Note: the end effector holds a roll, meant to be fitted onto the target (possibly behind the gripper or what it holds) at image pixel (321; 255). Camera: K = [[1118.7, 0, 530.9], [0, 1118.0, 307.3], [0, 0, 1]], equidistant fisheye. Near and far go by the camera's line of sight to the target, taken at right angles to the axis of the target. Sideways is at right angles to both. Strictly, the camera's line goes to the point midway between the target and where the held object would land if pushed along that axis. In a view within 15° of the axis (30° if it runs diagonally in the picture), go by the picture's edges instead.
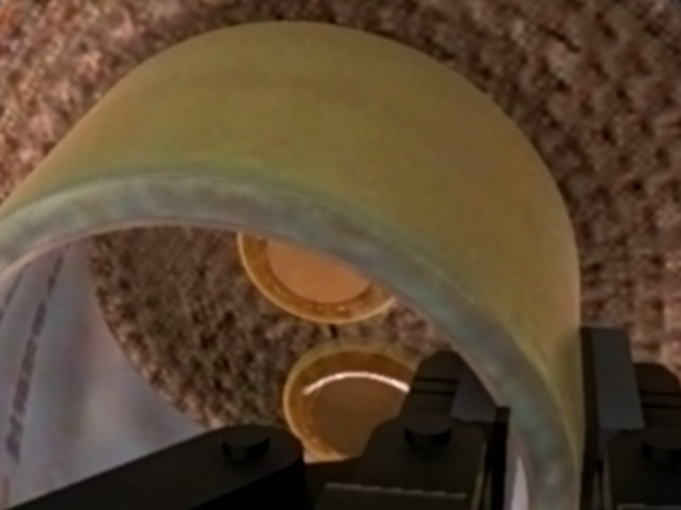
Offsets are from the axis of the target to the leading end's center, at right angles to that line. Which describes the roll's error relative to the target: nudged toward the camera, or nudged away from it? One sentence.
It's nudged away from the camera.
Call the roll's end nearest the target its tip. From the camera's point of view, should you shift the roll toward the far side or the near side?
The near side
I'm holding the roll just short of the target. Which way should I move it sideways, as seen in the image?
Right.
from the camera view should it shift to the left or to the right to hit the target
to the right
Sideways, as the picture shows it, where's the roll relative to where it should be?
Too far left
